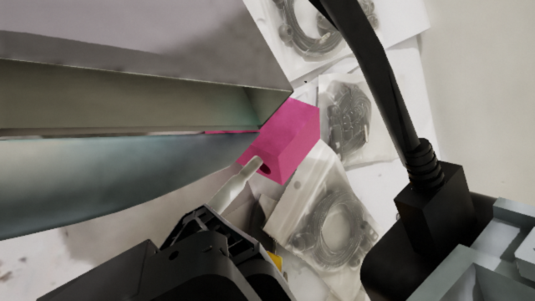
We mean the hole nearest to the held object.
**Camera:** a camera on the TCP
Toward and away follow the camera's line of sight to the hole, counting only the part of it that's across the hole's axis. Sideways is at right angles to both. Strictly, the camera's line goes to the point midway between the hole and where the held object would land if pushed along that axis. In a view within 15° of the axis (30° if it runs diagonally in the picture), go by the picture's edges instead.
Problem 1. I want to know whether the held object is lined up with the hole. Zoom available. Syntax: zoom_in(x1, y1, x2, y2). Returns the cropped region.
zoom_in(200, 120, 300, 220)
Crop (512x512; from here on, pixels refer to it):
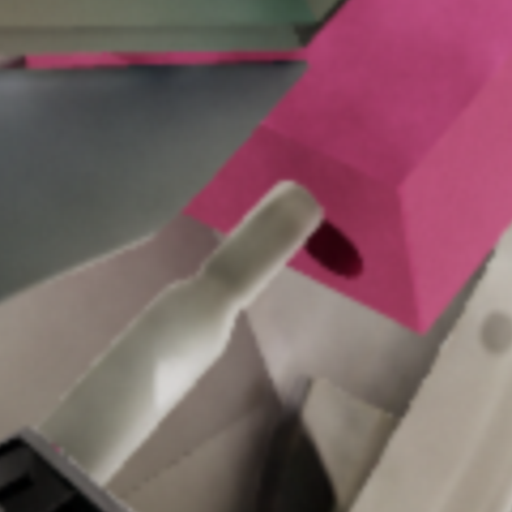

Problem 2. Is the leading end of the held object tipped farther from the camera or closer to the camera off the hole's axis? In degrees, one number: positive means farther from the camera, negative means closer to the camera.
1

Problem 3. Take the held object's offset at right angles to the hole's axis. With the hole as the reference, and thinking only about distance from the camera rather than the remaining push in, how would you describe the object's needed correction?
Further from the camera

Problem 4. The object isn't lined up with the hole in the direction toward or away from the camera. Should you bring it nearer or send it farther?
Farther

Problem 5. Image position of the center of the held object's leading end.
(301, 200)

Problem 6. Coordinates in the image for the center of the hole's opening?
(328, 246)

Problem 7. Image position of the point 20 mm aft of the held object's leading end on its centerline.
(182, 331)

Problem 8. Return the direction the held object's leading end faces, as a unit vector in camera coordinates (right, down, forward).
[0.58, -0.64, 0.50]

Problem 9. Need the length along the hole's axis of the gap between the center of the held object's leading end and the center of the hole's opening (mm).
2.6

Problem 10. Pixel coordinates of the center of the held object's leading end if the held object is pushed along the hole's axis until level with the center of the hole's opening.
(315, 184)

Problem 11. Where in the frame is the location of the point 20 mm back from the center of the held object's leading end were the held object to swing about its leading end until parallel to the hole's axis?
(183, 335)
